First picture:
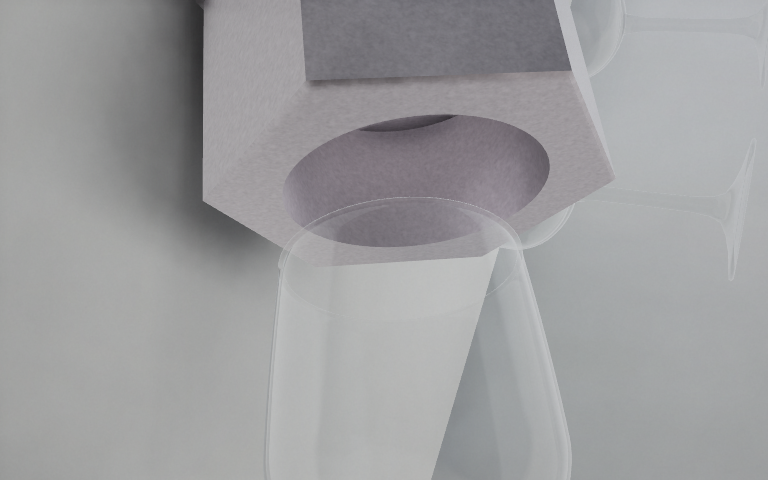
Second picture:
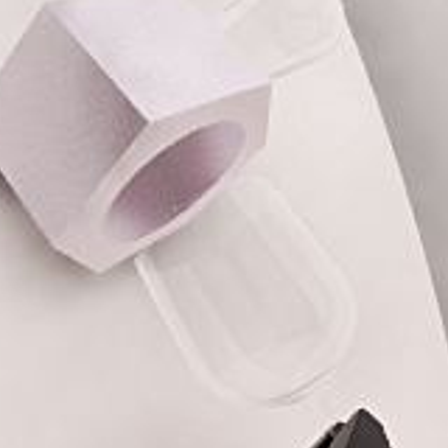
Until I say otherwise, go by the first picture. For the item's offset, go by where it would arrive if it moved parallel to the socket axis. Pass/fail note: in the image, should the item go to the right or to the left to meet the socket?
To the right

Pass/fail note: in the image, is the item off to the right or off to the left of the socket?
Off to the left

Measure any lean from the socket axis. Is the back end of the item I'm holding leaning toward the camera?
Yes.

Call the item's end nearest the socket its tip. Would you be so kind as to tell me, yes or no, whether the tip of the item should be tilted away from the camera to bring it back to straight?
No

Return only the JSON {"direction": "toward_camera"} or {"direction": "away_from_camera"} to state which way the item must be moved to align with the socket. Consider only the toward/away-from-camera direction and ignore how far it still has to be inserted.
{"direction": "toward_camera"}

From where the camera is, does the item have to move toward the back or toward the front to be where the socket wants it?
front

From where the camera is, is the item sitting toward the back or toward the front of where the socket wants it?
back

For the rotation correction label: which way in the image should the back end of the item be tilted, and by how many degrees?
Right, 2.0°
